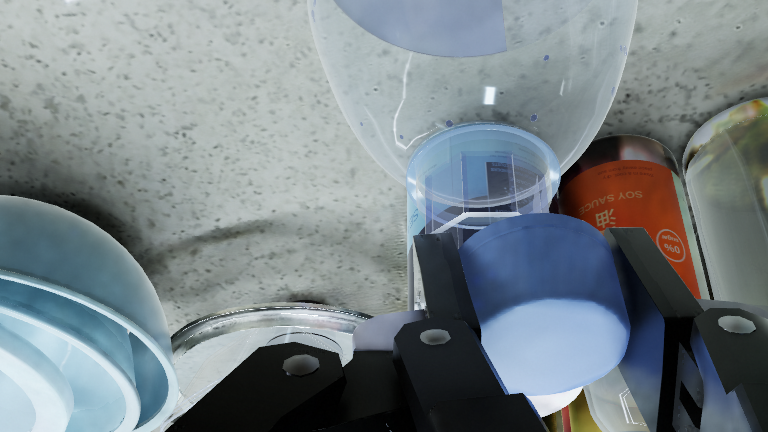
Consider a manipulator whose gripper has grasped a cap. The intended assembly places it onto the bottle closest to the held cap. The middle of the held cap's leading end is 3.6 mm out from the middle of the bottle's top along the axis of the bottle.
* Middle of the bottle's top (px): (487, 250)
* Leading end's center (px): (530, 269)
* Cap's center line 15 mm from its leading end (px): (542, 334)
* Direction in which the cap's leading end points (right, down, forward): [-0.03, -0.71, 0.70]
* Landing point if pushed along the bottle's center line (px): (528, 253)

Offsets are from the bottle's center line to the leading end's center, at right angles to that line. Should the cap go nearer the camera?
Yes

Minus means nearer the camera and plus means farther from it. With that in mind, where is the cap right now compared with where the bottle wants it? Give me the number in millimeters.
+1.9 mm

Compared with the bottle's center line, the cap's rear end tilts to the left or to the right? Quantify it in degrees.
Right, 4 degrees

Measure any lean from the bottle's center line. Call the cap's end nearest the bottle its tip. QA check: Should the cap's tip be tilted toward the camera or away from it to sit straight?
The tip should be tilted 5° toward the camera.

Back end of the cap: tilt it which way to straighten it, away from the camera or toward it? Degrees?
Away from the camera, 5°
